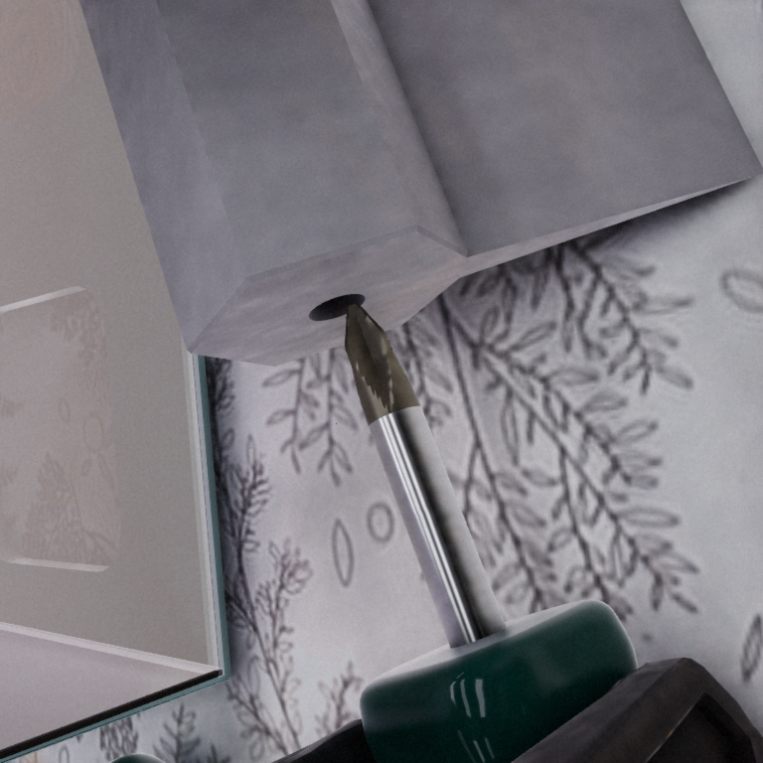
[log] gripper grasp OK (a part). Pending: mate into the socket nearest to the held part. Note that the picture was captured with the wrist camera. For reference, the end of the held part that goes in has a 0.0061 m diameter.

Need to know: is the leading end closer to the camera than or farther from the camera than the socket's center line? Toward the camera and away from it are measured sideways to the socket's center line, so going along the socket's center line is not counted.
closer
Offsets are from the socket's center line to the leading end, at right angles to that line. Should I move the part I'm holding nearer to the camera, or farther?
I should move it farther.
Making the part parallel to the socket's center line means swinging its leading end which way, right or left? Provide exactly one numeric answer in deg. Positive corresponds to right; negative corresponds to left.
1
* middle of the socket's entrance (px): (336, 307)
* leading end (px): (352, 306)
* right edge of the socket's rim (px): (365, 297)
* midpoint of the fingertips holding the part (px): (492, 673)
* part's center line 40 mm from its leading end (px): (487, 661)
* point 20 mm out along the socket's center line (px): (392, 465)
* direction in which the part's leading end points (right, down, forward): [-0.35, -0.91, 0.22]
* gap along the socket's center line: 2.8 mm
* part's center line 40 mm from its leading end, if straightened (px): (481, 663)
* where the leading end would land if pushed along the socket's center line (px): (344, 283)
